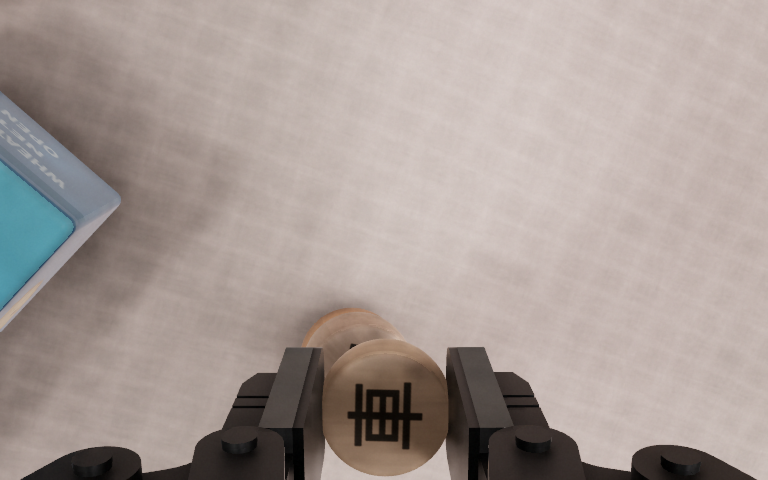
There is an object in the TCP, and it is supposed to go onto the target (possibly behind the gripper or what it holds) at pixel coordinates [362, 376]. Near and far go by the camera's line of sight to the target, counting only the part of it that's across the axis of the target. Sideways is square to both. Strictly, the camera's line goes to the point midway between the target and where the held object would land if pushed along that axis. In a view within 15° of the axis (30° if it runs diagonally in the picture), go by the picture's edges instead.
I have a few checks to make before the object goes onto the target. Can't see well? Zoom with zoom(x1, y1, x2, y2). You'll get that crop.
zoom(260, 190, 550, 480)
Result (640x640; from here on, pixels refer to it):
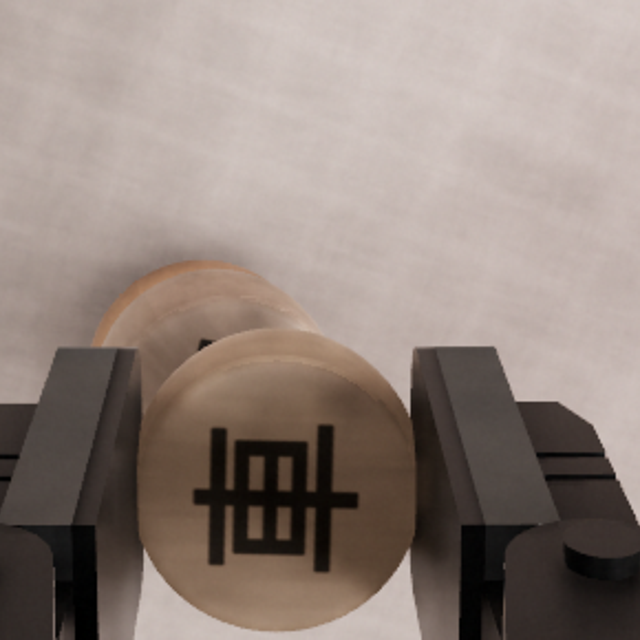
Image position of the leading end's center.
(276, 457)
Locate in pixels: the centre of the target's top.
(225, 411)
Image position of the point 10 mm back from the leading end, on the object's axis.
(276, 496)
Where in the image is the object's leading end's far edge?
(335, 576)
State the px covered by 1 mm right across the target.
9.9
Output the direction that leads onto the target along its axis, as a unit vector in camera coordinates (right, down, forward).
[-0.22, -0.22, 0.95]
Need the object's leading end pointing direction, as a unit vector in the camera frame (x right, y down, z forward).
[0.00, -0.14, 0.99]
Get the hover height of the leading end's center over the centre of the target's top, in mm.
22.3 mm
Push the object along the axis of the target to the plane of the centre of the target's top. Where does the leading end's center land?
(228, 370)
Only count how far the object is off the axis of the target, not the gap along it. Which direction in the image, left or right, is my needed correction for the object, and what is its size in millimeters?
Left, 2.2 mm
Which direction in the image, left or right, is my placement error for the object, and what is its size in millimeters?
Right, 2.2 mm
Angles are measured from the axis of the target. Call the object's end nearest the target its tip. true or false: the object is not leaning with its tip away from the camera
false
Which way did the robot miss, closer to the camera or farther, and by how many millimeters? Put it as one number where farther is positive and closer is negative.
-3.8 mm
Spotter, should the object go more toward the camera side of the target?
No
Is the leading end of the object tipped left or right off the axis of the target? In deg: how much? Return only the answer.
Right, 9°
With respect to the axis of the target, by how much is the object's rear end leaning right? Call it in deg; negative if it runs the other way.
-9
